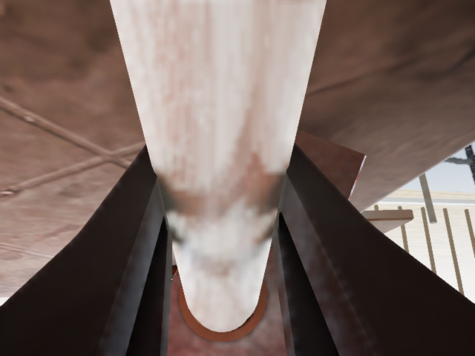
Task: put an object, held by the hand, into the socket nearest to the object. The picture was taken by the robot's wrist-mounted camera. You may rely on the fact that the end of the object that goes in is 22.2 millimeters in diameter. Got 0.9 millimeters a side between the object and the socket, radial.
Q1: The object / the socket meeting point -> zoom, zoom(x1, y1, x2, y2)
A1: zoom(80, 126, 310, 356)
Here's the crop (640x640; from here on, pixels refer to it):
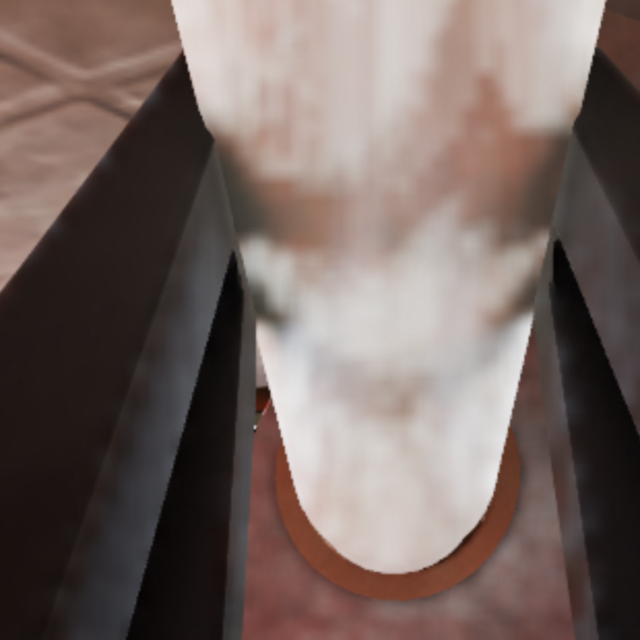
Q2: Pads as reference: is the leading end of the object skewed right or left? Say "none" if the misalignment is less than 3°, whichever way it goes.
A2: none
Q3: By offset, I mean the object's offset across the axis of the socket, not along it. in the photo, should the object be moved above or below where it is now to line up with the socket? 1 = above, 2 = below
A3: 1
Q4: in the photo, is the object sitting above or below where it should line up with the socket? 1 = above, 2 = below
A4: 2
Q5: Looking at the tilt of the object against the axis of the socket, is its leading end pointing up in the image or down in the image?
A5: down
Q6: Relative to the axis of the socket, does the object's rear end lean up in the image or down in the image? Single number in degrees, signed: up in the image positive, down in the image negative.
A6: +10
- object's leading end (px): (395,491)
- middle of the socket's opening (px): (397,470)
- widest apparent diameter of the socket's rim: 202 px
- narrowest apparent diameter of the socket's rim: 195 px
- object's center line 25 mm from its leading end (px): (394,411)
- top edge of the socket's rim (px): (398,372)
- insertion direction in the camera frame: [0.03, 0.39, 0.92]
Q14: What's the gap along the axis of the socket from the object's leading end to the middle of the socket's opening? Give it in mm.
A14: Hard to tell from nearly end-on: probably 0 to 12 mm. A side view would help.
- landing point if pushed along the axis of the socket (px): (399,499)
